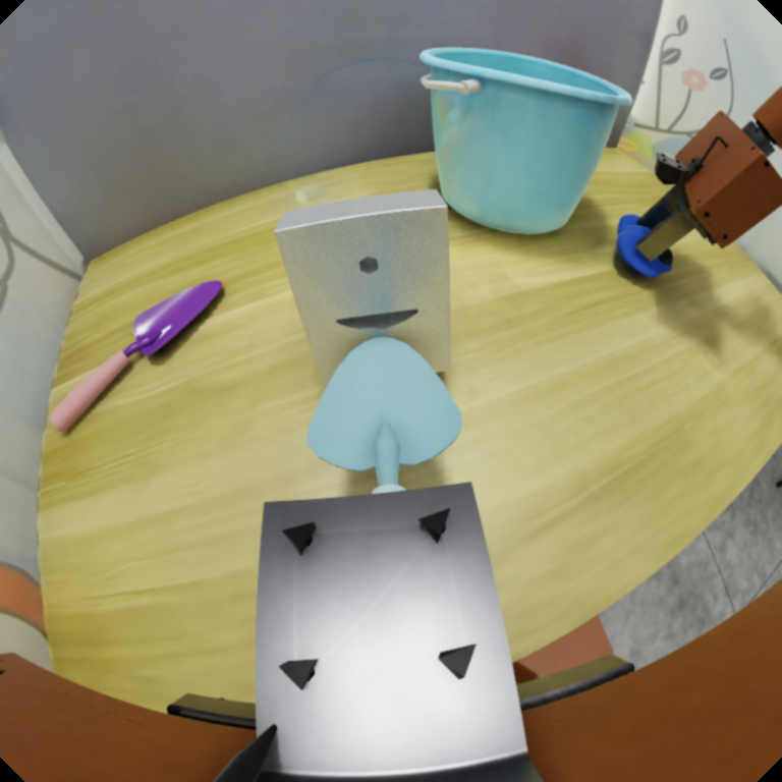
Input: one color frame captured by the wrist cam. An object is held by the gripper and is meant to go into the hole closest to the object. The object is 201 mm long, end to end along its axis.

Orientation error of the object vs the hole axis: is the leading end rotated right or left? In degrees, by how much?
Left, 1 deg
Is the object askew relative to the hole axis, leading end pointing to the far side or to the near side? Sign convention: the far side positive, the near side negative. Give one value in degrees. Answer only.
-2
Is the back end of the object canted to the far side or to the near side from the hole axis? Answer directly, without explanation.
Far side
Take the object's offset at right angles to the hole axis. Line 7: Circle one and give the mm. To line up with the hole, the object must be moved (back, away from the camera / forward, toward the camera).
Forward, toward the camera, 12.1 mm
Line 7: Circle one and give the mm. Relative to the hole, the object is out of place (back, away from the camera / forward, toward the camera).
Back, away from the camera, 12.1 mm
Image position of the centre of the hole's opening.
x=378, y=321
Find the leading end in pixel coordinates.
x=378, y=338
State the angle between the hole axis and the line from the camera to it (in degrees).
35 deg
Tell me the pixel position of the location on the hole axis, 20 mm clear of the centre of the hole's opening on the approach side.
x=379, y=342
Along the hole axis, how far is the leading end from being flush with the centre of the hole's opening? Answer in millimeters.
0.3 mm
